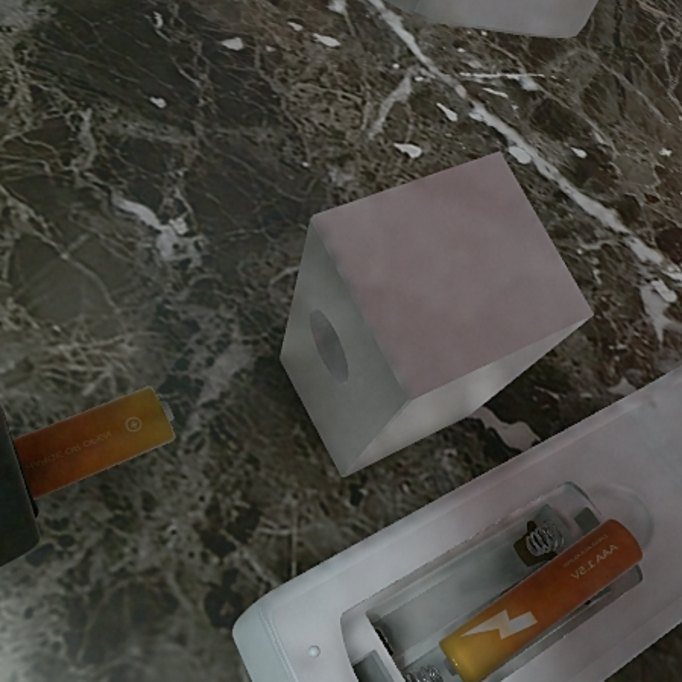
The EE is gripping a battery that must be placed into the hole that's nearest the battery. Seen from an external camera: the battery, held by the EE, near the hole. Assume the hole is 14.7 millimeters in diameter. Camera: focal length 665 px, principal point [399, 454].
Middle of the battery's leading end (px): [170, 409]
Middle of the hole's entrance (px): [328, 346]
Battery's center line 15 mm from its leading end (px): [83, 445]
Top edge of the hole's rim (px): [312, 308]
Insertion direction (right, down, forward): [0.85, -0.42, 0.33]
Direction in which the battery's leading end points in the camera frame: [0.85, -0.41, 0.32]
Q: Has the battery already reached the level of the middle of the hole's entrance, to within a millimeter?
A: No
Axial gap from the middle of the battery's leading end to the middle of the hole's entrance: 30.0 mm
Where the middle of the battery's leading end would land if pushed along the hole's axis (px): [323, 346]
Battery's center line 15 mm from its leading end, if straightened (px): [83, 445]
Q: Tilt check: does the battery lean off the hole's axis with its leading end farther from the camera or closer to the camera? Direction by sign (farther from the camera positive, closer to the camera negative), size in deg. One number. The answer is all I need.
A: -0.5
